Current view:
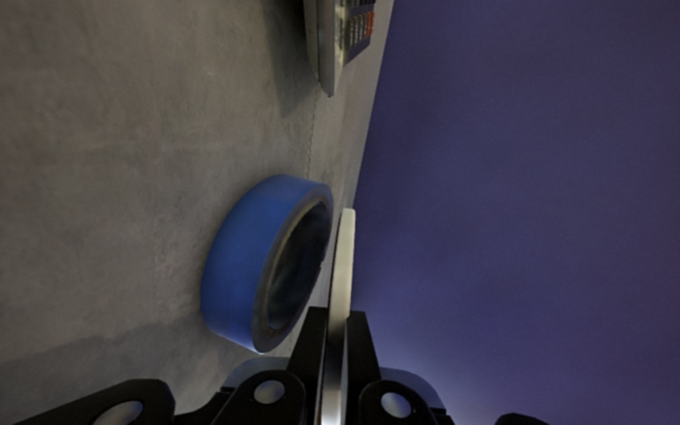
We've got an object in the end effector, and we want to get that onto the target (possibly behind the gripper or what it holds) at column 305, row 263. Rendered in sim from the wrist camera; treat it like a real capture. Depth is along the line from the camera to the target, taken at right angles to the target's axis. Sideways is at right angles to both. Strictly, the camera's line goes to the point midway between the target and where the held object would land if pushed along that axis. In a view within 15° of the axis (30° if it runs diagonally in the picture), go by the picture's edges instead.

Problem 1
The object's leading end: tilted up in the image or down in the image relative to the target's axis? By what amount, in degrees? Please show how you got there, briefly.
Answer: Leading end at [334, 299]
10 mm back along its center line: [352, 300]
If it were straight, that would be at [351, 305]
The difference has a component of 4.3 px up in the image
At about 1.91 px/mm, that's 4.3 / 1.91 = 2.3 mm
Its tail end leans asin(2.3 / 10) = 13° that way, so its leading end points down in the image
Answer: down, 13 degrees

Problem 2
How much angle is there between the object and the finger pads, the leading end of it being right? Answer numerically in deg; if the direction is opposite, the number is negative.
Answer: -88

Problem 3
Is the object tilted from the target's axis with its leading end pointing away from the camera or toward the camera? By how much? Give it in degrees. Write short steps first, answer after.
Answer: If it were straight, the object would be seen about 83° from end-on
It's seen about 87° from end-on
Its tail end leans 87 - 83 = 4° away from the camera, so its leading end points toward the camera
Answer: toward, 4 degrees
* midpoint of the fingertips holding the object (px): [334, 337]
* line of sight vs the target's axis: 73 degrees
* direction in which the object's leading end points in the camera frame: [-1.00, -0.08, 0.06]
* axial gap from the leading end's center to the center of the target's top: 22.1 mm
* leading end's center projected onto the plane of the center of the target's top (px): [299, 286]
